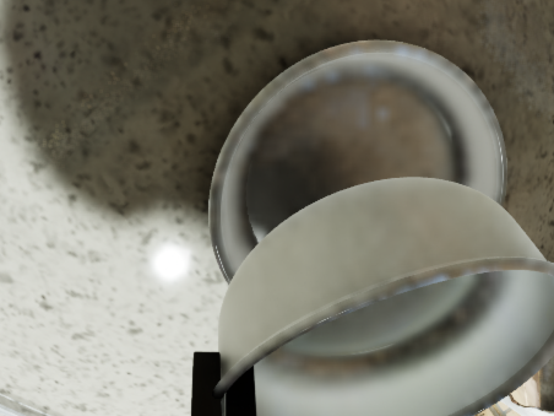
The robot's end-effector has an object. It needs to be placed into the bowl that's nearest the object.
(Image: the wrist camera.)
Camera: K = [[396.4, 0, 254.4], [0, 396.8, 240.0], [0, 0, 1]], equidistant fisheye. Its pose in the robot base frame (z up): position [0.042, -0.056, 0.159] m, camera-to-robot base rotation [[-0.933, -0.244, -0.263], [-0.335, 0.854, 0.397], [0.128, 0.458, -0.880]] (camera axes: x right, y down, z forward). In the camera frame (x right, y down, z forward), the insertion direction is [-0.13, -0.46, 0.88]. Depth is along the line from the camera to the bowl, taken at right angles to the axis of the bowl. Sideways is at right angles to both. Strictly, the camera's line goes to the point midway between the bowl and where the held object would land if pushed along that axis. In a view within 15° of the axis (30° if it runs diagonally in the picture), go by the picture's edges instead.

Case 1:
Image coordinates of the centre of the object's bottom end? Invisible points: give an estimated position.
(370,287)
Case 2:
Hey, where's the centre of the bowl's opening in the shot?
(379,214)
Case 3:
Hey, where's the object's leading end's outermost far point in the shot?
(416,332)
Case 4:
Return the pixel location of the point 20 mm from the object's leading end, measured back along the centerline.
(386,335)
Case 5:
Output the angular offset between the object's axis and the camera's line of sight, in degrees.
54
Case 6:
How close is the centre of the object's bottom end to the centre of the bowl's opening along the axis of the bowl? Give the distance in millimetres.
28.6 mm
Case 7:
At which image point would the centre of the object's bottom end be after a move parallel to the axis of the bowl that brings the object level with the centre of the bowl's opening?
(344,247)
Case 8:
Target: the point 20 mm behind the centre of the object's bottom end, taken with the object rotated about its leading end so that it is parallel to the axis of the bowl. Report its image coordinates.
(393,323)
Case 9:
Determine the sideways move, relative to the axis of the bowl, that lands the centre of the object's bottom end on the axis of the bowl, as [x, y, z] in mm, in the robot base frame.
[-8.3, -17.9, 0.0]
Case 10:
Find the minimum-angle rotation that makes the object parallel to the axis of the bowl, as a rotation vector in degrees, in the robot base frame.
[15, 3, 0]
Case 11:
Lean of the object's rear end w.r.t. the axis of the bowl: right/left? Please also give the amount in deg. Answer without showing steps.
12 degrees left
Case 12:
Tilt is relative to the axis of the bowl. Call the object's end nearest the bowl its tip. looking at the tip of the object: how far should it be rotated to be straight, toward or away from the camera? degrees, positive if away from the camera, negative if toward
+11°
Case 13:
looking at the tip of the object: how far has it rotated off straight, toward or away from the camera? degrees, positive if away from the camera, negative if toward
-11°
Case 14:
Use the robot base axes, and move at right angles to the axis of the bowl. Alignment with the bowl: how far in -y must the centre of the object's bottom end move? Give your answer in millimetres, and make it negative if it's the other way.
17.9
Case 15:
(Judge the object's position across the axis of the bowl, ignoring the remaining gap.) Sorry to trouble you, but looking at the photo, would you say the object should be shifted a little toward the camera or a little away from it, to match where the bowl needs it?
toward
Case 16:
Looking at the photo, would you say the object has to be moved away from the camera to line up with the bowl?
No
